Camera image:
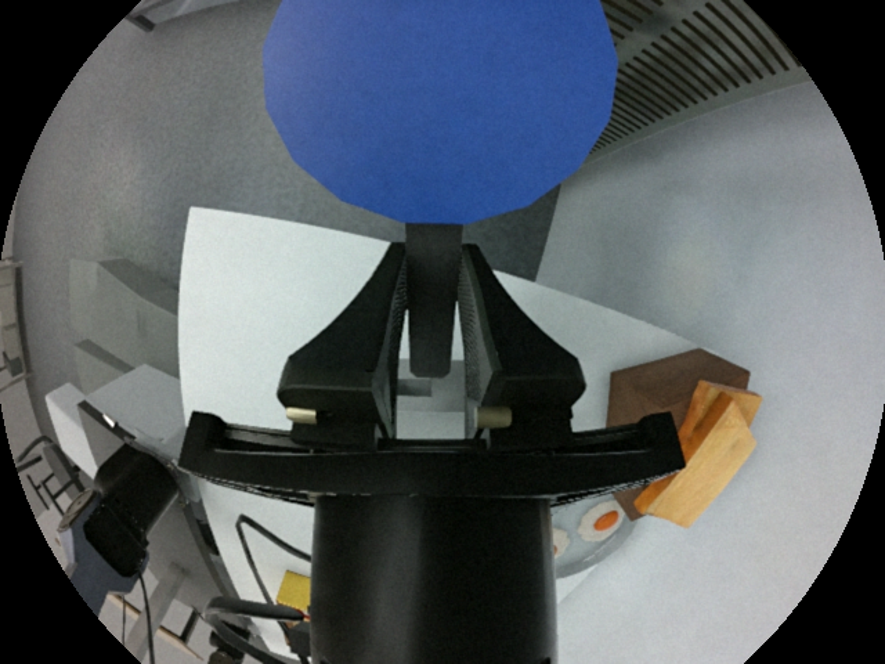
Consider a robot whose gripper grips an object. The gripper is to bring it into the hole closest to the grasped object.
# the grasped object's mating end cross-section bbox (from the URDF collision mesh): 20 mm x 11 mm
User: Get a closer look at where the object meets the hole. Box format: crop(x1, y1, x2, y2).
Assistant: crop(310, 200, 520, 410)
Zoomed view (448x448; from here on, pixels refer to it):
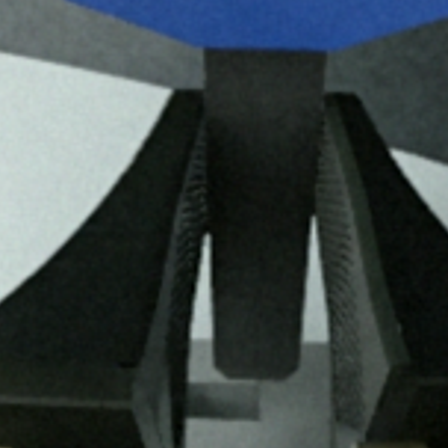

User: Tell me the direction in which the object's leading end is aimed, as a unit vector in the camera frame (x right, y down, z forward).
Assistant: [-0.04, 0.75, 0.66]

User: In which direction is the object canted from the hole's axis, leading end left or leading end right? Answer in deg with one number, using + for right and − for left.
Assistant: 1

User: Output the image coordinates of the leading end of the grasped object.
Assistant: [256, 373]

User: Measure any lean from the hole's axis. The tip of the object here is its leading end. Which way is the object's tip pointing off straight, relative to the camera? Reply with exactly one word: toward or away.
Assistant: toward

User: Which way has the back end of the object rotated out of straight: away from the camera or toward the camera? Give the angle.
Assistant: Away from the camera, 4°

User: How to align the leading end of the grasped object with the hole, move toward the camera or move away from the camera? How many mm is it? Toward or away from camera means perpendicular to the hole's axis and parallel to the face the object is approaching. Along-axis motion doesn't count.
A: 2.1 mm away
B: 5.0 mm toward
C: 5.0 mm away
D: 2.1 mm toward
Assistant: A

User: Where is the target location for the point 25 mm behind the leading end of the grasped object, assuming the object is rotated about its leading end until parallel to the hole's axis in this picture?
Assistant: [259, 302]

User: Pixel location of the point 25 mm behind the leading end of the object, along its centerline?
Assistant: [257, 297]

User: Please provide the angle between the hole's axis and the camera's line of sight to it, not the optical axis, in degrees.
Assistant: 35°

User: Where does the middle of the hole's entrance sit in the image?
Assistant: [223, 401]

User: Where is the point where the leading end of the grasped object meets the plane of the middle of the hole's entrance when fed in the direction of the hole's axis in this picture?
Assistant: [254, 408]
